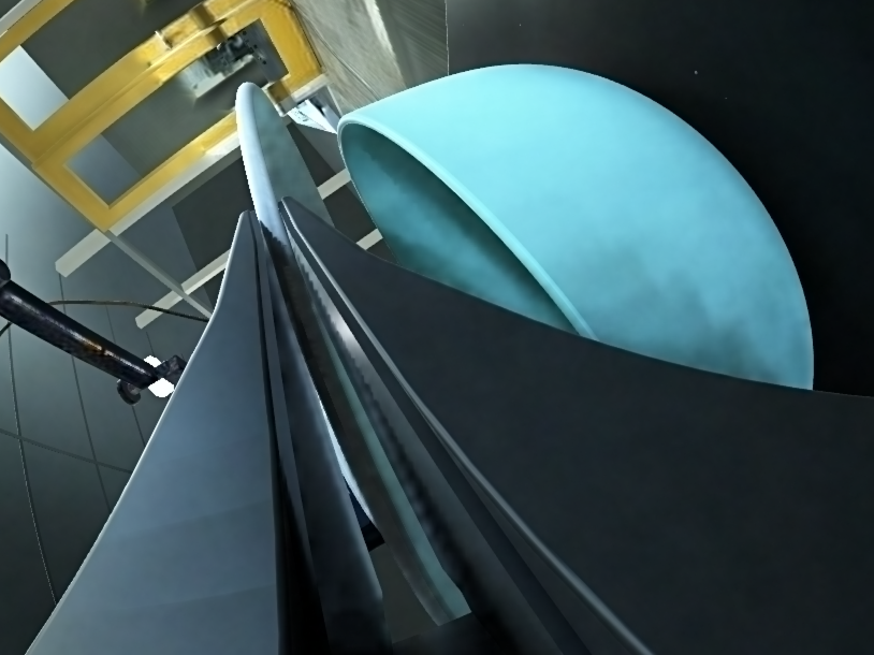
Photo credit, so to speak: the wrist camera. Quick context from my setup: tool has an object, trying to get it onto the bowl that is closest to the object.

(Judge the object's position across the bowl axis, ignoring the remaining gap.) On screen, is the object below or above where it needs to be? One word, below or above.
above
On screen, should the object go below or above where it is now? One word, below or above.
below
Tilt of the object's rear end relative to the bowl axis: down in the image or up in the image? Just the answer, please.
up
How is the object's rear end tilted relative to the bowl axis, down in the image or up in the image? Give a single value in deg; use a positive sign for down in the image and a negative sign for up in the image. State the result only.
-13
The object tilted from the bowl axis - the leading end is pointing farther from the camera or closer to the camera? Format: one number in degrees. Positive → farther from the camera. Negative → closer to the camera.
0
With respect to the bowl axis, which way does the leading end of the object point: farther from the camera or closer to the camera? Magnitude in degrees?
0°
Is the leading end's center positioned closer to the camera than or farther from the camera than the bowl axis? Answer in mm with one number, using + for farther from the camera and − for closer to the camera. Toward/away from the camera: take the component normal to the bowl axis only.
20.3
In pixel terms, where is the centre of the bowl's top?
[503, 376]
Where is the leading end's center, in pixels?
[375, 354]
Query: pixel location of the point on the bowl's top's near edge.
[612, 371]
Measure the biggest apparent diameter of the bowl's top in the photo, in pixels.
604 px
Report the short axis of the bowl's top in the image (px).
114 px
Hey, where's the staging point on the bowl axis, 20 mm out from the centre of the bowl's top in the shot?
[448, 416]
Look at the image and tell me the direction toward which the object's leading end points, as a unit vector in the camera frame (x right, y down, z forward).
[0.92, -0.38, -0.05]
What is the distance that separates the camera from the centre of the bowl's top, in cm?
15.2 cm
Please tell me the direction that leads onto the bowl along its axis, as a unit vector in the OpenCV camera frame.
[0.82, -0.57, 0.02]
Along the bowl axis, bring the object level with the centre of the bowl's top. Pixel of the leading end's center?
[442, 305]
